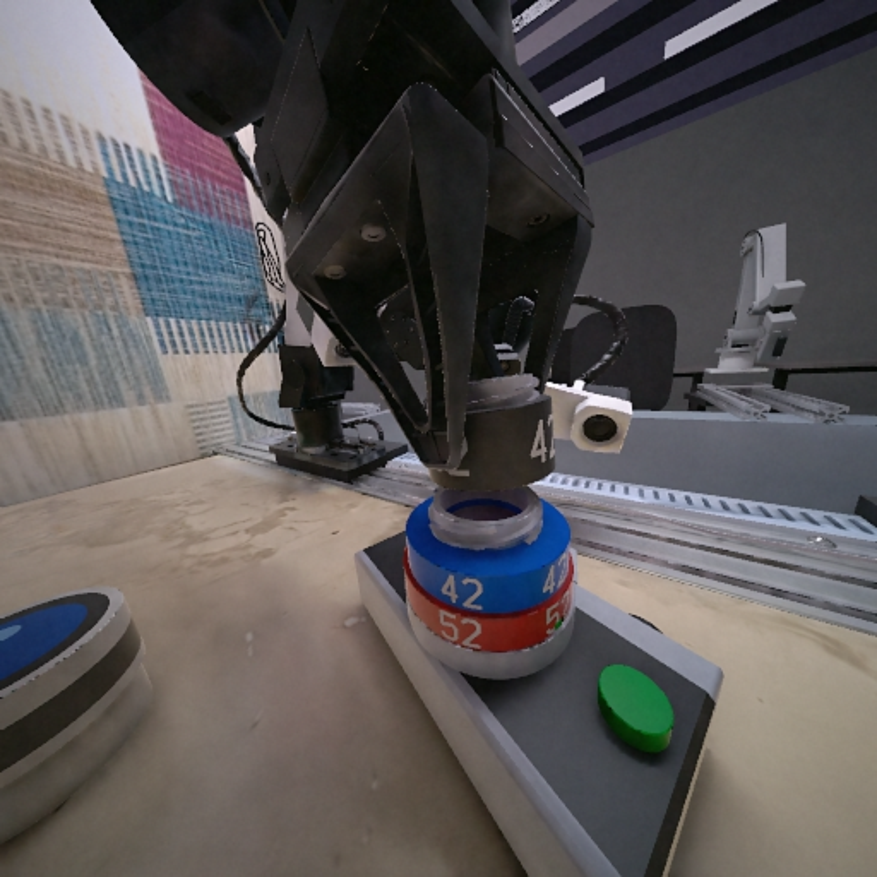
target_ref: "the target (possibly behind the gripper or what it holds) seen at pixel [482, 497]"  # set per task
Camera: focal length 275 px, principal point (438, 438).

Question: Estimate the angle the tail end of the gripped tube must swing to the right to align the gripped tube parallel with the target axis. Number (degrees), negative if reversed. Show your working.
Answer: Lower end at (489, 467)
30 mm back along its center line: (481, 394)
If it were straight, that would be at (487, 393)
The difference has a component of 6.4 px to the left
At about 2.63 px/mm, that's 6.4 / 2.63 = 2.4 mm
Its tail end leans asin(2.4 / 30) = 5° that way, so its lower end points to the right
Answer: 5

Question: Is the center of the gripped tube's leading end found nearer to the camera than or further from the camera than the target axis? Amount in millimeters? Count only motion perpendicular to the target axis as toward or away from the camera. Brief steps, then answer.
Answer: Lower end at (489, 467), target at (482, 497)
Gap along the axis ≈ 7.2 mm
Pushed straight on, it lands at (490, 483)
Its miss has a component of 13.6 px further from the camera
Scale that way ≈ 1.1 px/mm
Offset = 13.6 / 1.1 = 12.4 mm
Answer: Further, 12.4 mm

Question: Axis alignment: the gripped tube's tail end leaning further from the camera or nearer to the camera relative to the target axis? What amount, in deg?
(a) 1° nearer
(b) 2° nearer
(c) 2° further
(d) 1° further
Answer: c
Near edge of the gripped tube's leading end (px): (491, 492)
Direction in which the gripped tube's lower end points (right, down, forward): [0.14, 0.97, 0.20]
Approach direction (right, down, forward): [0.07, 0.97, 0.25]
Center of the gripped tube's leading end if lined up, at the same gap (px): (482, 479)
